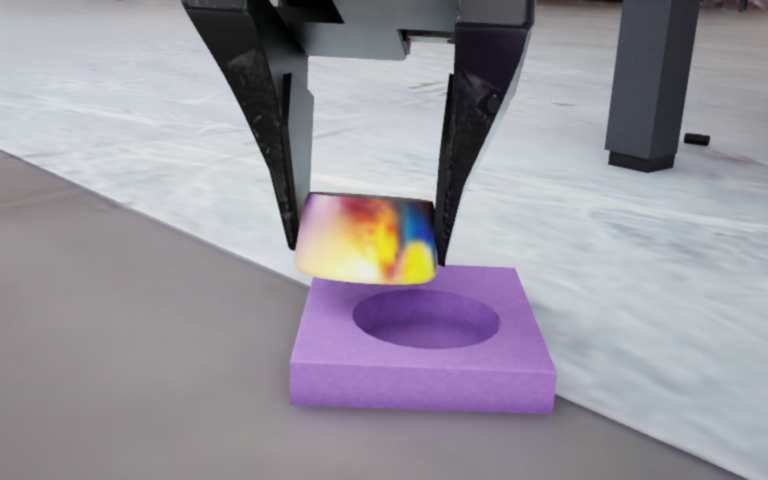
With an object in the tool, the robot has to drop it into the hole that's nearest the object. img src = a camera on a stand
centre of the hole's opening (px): (426, 316)
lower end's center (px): (365, 273)
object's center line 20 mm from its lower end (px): (368, 222)
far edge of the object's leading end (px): (367, 265)
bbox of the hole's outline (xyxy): [351, 289, 501, 349]
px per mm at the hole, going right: 2.6
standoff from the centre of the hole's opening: 15.8 mm
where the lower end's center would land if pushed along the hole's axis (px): (363, 311)
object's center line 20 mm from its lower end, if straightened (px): (366, 224)
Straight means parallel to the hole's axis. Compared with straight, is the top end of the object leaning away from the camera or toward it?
Away
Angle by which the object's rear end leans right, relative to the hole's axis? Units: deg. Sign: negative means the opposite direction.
1
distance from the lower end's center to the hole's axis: 24.6 mm
